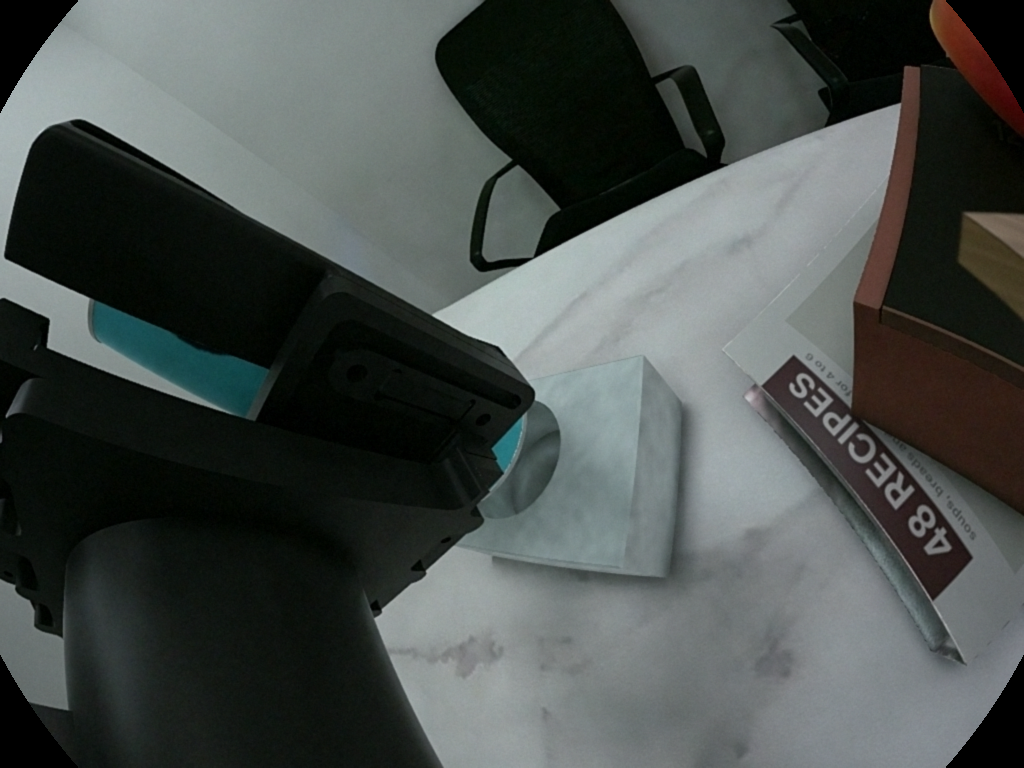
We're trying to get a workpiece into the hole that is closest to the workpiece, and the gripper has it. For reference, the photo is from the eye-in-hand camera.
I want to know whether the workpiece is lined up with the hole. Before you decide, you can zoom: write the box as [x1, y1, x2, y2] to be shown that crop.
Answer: [380, 330, 640, 590]
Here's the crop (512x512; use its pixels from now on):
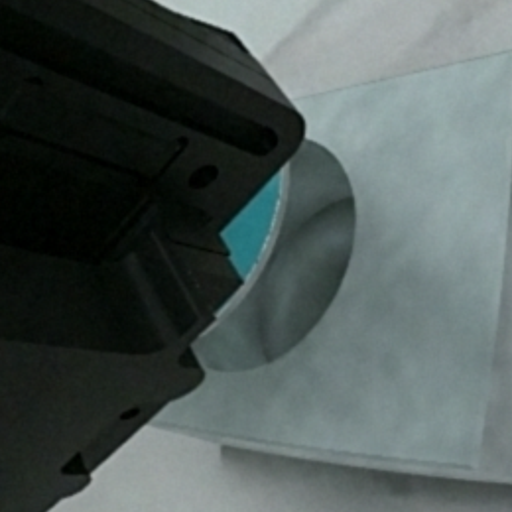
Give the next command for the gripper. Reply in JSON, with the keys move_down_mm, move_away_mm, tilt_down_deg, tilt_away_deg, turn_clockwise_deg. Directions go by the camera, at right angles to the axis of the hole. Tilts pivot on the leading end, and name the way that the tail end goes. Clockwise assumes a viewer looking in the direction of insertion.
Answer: {"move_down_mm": 0.0, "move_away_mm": -0.7, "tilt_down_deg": -2, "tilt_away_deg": -2, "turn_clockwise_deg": 0}
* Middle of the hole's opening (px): (251,249)
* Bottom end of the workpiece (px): (190,217)
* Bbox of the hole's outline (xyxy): [165, 136, 355, 371]
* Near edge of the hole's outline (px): (337,292)
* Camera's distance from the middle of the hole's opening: 20.0 cm
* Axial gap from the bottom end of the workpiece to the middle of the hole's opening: 21.4 mm
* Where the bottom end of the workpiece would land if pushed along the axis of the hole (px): (250,248)
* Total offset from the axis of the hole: 0.7 mm
